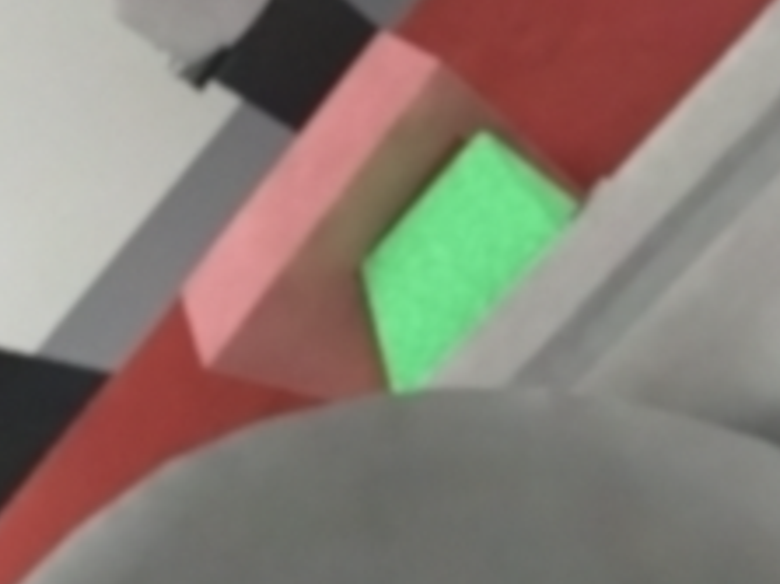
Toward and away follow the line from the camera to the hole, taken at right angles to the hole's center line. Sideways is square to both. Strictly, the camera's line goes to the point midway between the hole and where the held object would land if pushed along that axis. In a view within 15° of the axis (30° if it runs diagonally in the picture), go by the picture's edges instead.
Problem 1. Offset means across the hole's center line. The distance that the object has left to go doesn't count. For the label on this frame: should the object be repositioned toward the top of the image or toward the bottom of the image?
Bottom

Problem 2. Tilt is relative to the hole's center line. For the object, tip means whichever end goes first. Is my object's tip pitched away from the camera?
Yes.

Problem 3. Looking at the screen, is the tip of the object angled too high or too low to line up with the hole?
Too high
